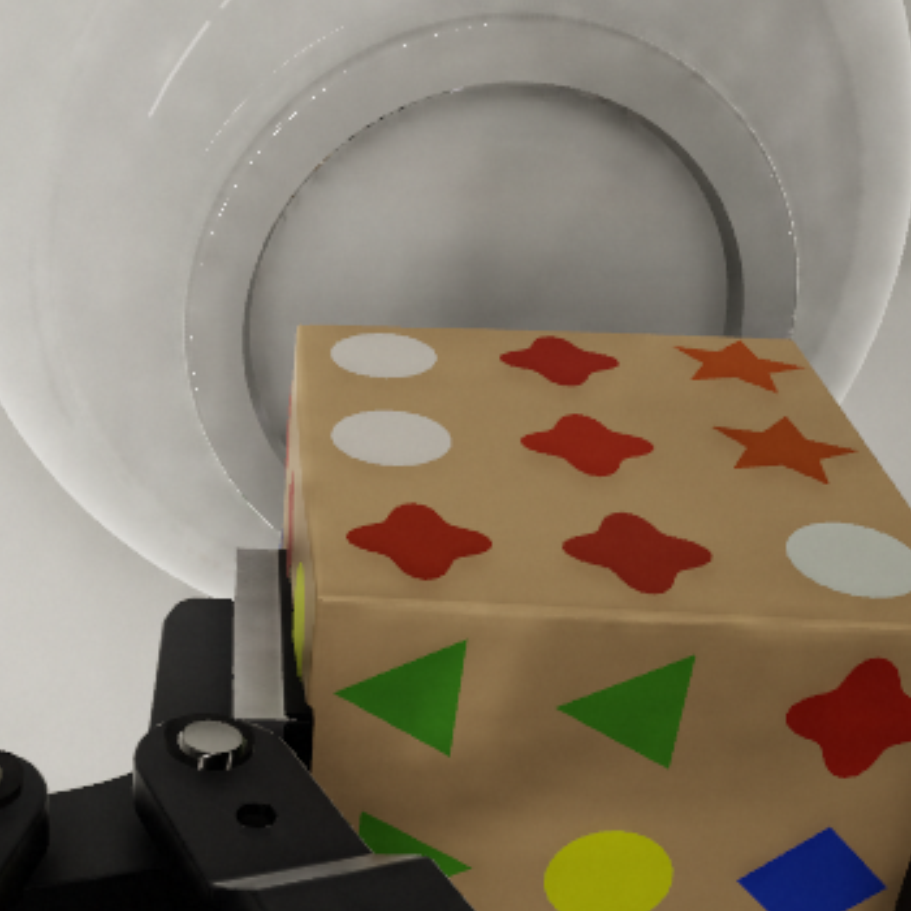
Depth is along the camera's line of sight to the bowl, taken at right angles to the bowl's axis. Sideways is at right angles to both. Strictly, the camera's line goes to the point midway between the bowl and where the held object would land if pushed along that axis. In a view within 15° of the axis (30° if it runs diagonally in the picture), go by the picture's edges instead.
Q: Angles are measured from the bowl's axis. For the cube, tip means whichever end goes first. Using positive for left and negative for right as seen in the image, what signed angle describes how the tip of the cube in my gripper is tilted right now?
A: -4°
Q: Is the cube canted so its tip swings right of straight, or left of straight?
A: Right
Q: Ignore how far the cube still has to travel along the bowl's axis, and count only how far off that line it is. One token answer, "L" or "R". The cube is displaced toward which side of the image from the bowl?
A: L
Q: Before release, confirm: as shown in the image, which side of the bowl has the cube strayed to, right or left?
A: Left
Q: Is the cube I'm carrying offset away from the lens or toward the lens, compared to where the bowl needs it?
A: It's offset away from the lens.
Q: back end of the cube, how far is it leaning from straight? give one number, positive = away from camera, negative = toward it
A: +2°
